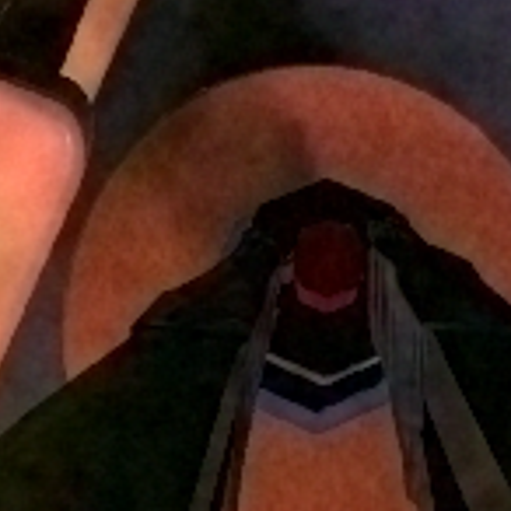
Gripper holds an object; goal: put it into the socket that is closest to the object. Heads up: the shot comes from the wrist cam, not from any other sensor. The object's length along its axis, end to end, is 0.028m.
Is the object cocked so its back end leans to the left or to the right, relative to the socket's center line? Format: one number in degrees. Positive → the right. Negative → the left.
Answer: -1
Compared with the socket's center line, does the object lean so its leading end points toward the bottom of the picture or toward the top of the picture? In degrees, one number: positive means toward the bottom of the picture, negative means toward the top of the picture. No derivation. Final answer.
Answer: 3
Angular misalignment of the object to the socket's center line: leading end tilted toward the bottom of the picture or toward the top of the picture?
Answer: down
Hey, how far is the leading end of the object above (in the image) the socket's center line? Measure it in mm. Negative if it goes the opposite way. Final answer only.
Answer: 1.6
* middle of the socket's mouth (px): [317, 306]
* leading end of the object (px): [324, 289]
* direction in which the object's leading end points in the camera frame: [-0.03, 0.39, 0.92]
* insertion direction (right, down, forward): [-0.04, 0.35, 0.94]
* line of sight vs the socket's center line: 4°
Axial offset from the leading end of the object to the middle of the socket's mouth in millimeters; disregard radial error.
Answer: Can't tell exactly from nearly end-on: about 8 to 28 mm. A look from the side would settle it.
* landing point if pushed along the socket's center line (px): [321, 296]
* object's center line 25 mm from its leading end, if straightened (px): [331, 271]
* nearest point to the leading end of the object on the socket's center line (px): [320, 300]
